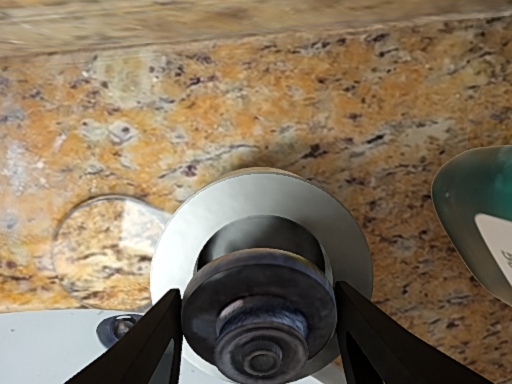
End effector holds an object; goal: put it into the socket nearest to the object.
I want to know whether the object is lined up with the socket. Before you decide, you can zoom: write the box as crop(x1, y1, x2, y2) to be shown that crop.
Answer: crop(120, 124, 380, 384)
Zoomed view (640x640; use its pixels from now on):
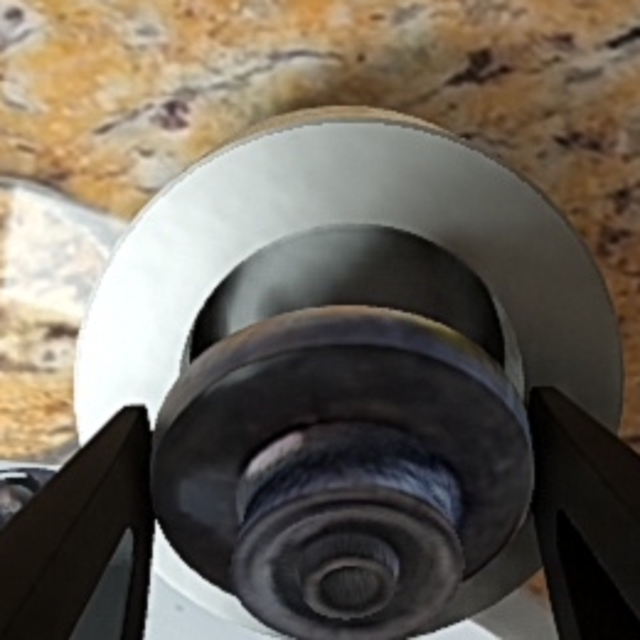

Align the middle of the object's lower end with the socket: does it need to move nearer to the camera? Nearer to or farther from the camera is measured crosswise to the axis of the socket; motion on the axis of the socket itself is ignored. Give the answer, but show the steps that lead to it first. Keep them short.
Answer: Leading end at (341, 457), socket at (351, 393)
Gap along the axis ≈ 11.7 mm
Pushed straight in, it lands at (338, 420)
Its miss has a component of 25.9 px further from the camera
Scale that way ≈ 6.55 px/mm
Offset = 25.9 / 6.55 = 4.0 mm
Answer: yes

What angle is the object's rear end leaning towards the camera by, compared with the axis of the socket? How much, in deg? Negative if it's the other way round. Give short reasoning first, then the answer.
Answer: Leading end at (341, 457)
10 mm back along its center line: (344, 520)
If it were straight, that would be at (344, 495)
The difference has a component of 27.2 px further from the camera
At about 7.76 px/mm, that's 27.2 / 7.76 = 3.5 mm
Its rear end leans asin(3.5 / 10) = 20° that way, so its leading end points nearer to the camera
Answer: -20

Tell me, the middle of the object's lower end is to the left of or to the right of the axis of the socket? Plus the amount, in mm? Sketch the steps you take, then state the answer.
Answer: Leading end at (341, 457), socket at (351, 393)
Gap along the axis ≈ 11.7 mm
Pushed straight in, it lands at (338, 420)
Its miss has a component of 15.3 px to the left
Scale that way ≈ 6.84 px/mm
Offset = 15.3 / 6.84 = 2.2 mm
Answer: 2.2 mm left
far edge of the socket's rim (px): (367, 554)
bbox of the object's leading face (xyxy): [153, 305, 529, 581]
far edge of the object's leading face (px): (356, 580)
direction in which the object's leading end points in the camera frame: [-0.03, -0.46, 0.89]
